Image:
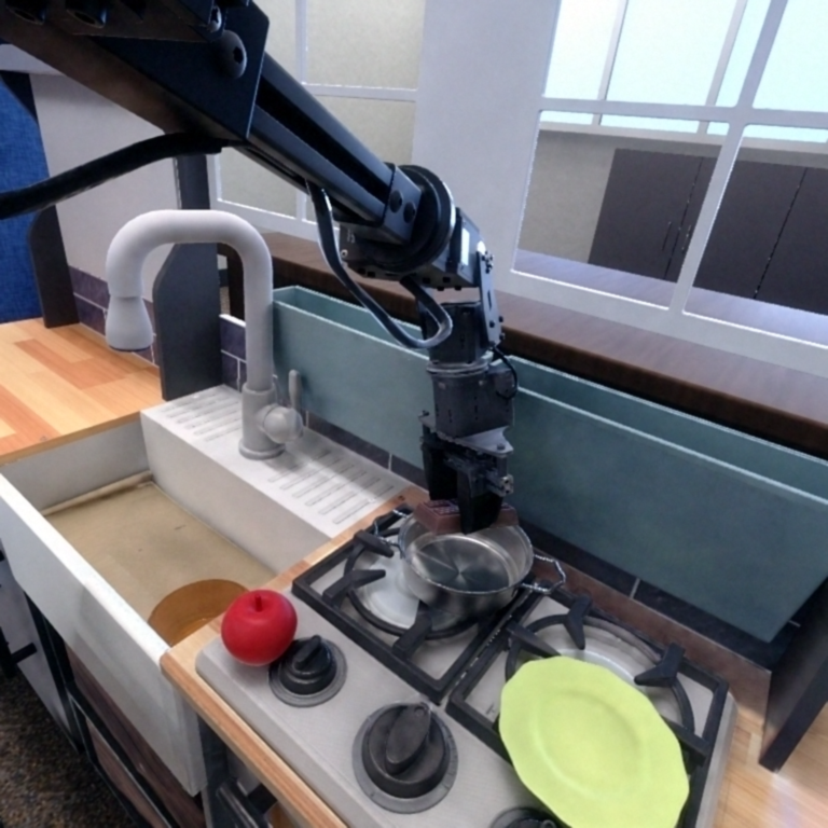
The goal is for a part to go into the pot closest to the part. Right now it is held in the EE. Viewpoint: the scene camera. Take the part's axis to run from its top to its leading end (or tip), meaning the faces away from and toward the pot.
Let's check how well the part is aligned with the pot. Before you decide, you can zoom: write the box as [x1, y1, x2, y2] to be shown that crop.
[290, 400, 590, 700]
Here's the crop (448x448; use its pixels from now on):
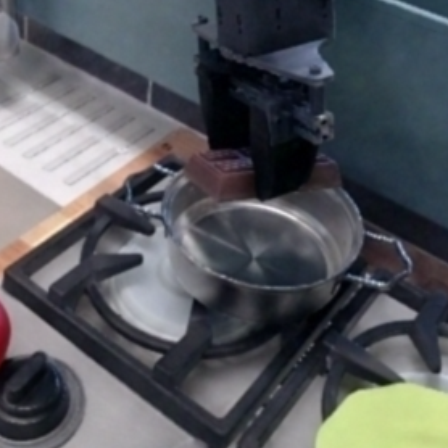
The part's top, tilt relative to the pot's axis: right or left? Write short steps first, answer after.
Leading end at (262, 180)
10 mm back along its center line: (265, 160)
If it were straight, that would be at (265, 163)
The difference has a component of 1.0 px left
At about 2.21 px/mm, that's 1.0 / 2.21 = 0.5 mm
Its top leans asin(0.5 / 10) = 3° that way, so its leading end points right
=> Left
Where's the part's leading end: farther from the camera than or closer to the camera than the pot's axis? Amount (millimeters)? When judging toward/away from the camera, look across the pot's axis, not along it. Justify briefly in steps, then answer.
Leading end at (262, 180), pot at (261, 212)
Gap along the axis ≈ 26.9 mm
Pushed straight in, it lands at (254, 225)
Its miss has a component of 13.8 px closer to the camera
Scale that way ≈ 1.39 px/mm
Offset = 13.8 / 1.39 = 9.9 mm
=> 9.9 mm closer
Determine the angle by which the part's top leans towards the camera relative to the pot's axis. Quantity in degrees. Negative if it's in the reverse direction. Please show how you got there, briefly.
Leading end at (262, 180)
10 mm back along its center line: (265, 160)
If it were straight, that would be at (265, 163)
The difference has a component of 3.7 px farther from the camera
At about 1.32 px/mm, that's 3.7 / 1.32 = 2.8 mm
Its top leans asin(2.8 / 10) = 16° that way, so its leading end points closer to the camera
=> -16
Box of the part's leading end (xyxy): [180, 160, 343, 204]
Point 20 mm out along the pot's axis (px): (267, 180)
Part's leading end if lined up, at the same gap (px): (269, 168)
